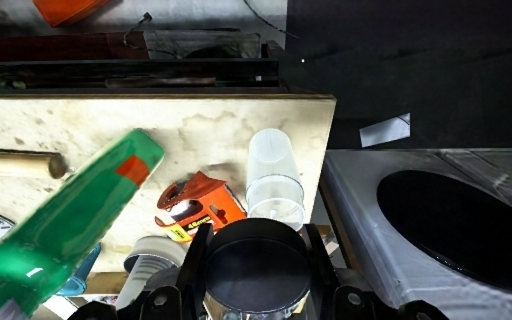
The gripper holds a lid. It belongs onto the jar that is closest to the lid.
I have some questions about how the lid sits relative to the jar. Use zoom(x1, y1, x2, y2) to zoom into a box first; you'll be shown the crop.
zoom(140, 100, 340, 300)
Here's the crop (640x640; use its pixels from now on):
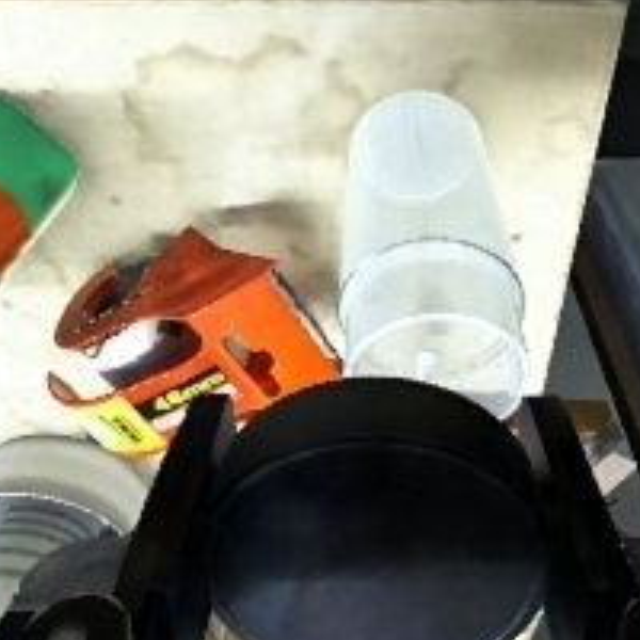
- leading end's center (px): [375, 505]
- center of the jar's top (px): [436, 381]
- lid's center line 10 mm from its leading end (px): [374, 563]
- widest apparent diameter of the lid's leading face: 323 px
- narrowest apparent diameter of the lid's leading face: 239 px
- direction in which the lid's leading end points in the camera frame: [0.01, -0.38, 0.92]
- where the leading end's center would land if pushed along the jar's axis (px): [376, 333]
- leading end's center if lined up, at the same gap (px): [452, 554]
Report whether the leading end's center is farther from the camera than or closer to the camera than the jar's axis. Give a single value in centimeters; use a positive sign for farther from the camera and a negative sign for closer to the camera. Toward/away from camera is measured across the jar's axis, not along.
-1.5
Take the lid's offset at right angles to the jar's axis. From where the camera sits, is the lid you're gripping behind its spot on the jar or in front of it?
In front
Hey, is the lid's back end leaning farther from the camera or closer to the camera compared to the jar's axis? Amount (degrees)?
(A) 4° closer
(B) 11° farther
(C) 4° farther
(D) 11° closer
D
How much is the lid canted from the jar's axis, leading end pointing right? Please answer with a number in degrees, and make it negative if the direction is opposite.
-1
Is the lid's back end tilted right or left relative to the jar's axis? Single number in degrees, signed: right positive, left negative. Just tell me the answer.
1
